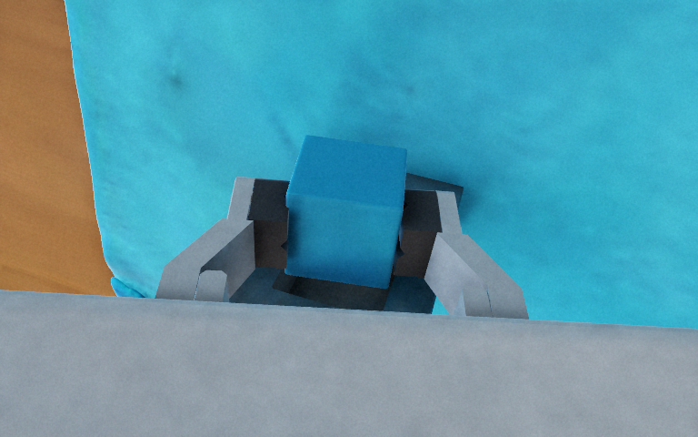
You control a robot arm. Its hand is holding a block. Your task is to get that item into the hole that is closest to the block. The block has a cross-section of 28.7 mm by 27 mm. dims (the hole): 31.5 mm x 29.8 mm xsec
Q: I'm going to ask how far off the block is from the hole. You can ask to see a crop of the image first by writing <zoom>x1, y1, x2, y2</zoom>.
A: <zoom>210, 120, 450, 360</zoom>
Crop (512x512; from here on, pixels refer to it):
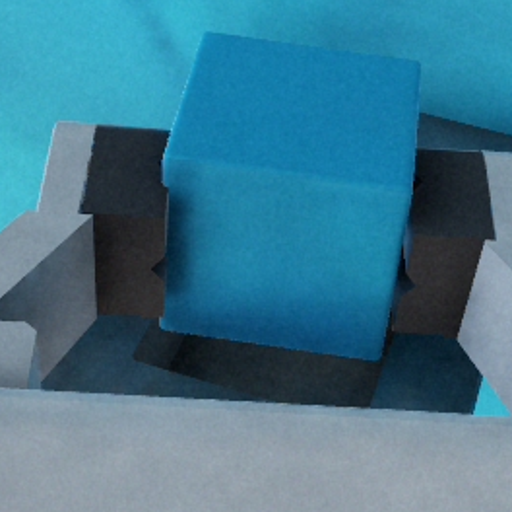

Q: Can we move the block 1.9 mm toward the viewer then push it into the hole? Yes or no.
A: No. Turn the block 10 degrees clockwise, as seen from its rear end. Then make that move, and push it straight in.

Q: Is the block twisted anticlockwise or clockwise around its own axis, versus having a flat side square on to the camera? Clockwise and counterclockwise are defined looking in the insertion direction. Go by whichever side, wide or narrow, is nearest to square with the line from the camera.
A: Clockwise

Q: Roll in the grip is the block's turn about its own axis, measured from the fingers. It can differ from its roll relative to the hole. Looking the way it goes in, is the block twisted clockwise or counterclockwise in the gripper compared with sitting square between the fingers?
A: It's twisted clockwise in the gripper.

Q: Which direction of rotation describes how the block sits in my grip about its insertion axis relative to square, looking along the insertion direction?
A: Clockwise

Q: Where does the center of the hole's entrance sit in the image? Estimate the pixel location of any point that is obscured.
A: (278, 315)

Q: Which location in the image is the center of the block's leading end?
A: (281, 275)

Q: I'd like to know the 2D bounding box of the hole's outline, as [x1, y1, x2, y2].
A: [129, 220, 413, 427]

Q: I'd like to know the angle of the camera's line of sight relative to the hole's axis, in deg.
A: 45 degrees

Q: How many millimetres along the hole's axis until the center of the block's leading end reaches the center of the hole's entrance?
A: 5.7 mm

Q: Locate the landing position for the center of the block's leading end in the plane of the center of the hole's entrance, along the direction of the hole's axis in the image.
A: (278, 305)
